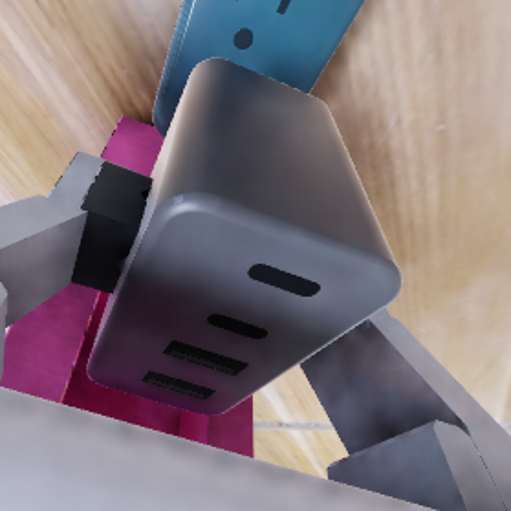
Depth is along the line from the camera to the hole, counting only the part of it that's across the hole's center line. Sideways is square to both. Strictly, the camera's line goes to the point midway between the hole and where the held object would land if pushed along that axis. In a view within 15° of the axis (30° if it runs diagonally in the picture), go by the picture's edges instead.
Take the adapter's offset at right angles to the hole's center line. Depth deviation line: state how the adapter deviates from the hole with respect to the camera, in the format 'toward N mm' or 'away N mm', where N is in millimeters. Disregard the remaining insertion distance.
away 2.3 mm
